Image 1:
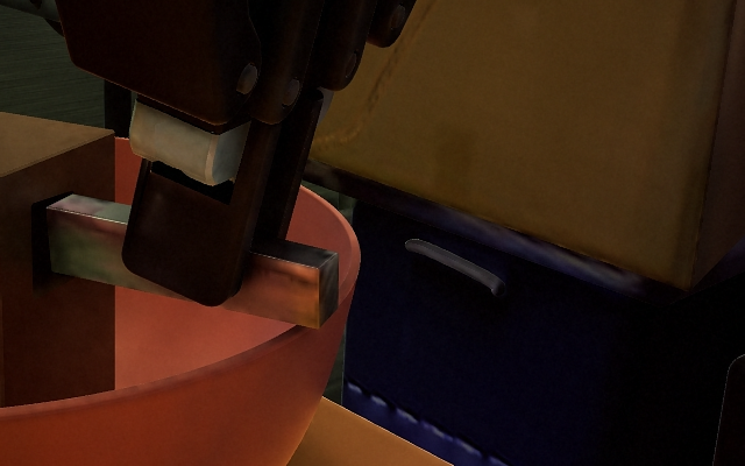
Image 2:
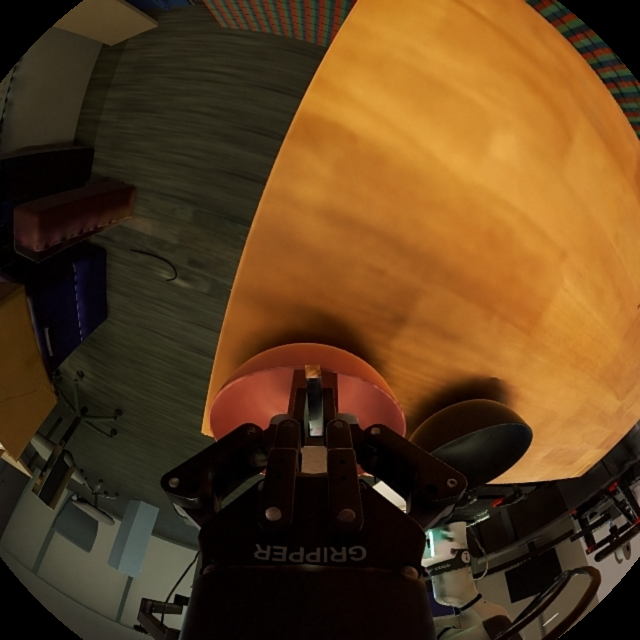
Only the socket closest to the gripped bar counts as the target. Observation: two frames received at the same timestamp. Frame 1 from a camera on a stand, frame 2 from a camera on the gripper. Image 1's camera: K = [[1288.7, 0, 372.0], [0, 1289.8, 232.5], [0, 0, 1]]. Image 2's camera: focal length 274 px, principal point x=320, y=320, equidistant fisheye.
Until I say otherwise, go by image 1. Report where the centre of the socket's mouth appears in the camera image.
x=54, y=242
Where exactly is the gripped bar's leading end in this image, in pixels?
x=60, y=230
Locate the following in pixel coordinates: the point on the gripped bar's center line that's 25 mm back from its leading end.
x=173, y=255
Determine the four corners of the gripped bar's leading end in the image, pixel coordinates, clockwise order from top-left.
x=44, y=207, x=71, y=189, x=76, y=253, x=49, y=272
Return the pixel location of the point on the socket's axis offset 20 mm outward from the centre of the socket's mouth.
x=143, y=260
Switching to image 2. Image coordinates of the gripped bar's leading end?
x=315, y=428
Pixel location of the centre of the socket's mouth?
x=315, y=427
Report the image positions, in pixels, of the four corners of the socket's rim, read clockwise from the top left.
x=306, y=417, x=325, y=417, x=325, y=437, x=304, y=437
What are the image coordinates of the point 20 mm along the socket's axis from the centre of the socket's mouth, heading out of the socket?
x=314, y=410
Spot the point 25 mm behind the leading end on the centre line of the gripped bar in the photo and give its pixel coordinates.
x=314, y=406
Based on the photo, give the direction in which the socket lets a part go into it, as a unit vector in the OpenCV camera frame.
[0.03, 0.86, 0.51]
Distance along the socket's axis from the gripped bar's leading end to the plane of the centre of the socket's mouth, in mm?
1.9 mm
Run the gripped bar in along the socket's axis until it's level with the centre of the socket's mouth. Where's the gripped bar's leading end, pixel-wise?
x=315, y=430
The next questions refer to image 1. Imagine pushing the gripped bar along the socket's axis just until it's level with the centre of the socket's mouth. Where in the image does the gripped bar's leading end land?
x=52, y=229
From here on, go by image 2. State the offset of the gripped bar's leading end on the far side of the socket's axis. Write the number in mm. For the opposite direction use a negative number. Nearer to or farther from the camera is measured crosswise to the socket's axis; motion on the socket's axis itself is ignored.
-2.9
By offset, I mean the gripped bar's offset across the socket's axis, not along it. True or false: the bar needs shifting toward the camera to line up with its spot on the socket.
False
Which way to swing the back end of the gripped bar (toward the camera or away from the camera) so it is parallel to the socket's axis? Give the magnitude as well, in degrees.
0.8° toward
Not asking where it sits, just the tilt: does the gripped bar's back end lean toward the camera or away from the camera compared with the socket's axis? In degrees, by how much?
0.8° away
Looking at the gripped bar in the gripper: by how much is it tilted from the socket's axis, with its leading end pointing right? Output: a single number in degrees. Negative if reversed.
-0.9
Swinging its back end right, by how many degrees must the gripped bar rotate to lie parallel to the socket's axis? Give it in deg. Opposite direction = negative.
-0.9
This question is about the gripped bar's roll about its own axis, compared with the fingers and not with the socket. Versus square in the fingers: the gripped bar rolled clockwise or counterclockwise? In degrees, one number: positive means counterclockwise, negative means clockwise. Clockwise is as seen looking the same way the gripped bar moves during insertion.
4.9
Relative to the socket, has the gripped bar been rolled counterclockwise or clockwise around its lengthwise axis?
counterclockwise
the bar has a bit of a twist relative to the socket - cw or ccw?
ccw
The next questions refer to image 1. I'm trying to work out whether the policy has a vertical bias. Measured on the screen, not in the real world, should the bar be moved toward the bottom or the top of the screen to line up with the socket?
Bottom
